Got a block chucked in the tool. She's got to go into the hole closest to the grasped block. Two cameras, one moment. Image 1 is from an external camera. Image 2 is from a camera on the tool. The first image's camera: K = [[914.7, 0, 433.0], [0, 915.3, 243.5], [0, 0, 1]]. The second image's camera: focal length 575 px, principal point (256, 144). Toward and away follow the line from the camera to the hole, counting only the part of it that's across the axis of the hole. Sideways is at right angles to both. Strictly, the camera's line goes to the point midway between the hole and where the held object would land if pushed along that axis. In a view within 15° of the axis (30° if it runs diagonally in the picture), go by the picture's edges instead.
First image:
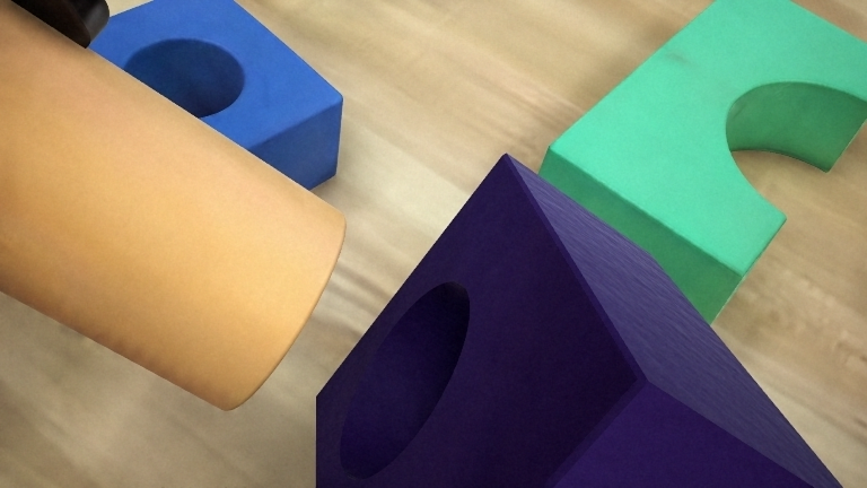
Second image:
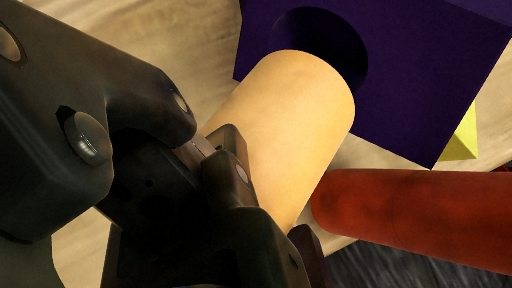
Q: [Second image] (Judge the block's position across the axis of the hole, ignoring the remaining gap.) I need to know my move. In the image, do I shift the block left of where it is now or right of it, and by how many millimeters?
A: Left of it, 4.4 mm
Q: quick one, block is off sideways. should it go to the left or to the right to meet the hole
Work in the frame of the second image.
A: to the left
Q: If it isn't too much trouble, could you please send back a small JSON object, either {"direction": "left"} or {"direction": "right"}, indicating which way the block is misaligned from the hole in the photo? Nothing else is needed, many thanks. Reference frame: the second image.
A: {"direction": "right"}
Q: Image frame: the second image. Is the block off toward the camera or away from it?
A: toward
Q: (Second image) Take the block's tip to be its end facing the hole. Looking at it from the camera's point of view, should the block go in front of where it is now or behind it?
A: behind
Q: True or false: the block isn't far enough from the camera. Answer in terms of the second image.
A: True
